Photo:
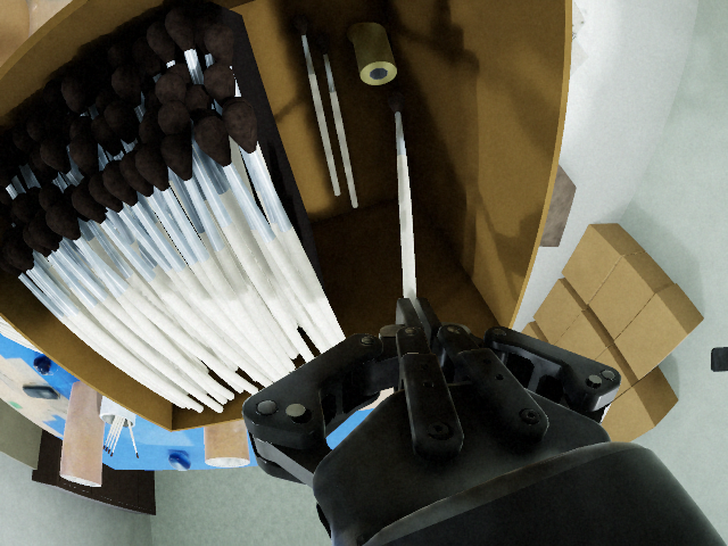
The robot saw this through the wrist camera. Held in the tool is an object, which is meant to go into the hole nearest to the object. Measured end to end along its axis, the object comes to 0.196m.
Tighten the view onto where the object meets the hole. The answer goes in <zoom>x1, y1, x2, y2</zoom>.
<zoom>320, 60, 440, 180</zoom>
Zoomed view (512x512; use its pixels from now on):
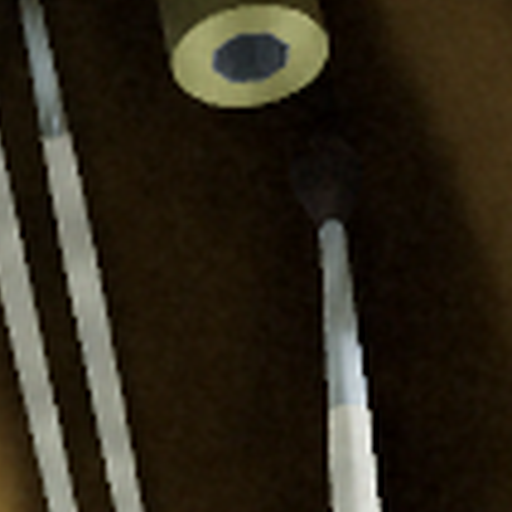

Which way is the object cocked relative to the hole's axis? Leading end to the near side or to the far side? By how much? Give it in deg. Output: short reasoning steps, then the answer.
Leading end at (324, 145)
50 mm back along its center line: (344, 372)
If it were straight, that would be at (381, 391)
The difference has a component of 20.7 px to the near side
At about 2.88 px/mm, that's 20.7 / 2.88 = 7.2 mm
Its tail end leans asin(7.2 / 50) = 8° that way, so its leading end points to the far side
Answer: 8 degrees to the far side

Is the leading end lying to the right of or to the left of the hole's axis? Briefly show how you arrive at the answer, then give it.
Leading end at (324, 145), hole at (250, 57)
Gap along the axis ≈ 23.8 mm
Pushed straight in, it lands at (299, 48)
Its miss has a component of 49.3 px right
Scale that way ≈ 5.52 px/mm
Offset = 49.3 / 5.52 = 8.9 mm
Answer: Right

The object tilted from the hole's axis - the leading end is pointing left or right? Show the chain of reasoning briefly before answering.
Leading end at (324, 145)
50 mm back along its center line: (344, 372)
If it were straight, that would be at (381, 391)
The difference has a component of 32.9 px left
At about 6.4 px/mm, that's 32.9 / 6.4 = 5.1 mm
Its tail end leans asin(5.1 / 50) = 6° that way, so its leading end points right
Answer: Right

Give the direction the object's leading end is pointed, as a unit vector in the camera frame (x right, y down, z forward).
[-0.01, -0.97, 0.22]

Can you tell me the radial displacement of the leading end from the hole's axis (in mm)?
8.9

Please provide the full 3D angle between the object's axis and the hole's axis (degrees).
10
